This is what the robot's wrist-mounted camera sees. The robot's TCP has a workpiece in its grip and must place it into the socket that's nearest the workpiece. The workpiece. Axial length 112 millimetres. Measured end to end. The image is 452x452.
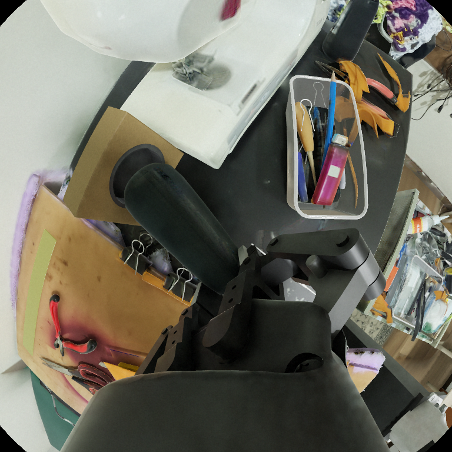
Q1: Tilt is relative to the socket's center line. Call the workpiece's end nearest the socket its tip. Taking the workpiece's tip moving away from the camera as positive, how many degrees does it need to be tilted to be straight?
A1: 16°
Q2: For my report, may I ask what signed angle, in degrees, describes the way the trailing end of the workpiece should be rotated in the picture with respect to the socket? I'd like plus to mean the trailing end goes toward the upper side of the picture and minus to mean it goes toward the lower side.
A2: +13°
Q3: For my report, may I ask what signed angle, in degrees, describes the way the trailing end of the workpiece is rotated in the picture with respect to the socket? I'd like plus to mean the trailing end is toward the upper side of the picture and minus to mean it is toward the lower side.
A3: -13°
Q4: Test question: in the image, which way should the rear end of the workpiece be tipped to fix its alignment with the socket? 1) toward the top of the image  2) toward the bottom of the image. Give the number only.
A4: 1
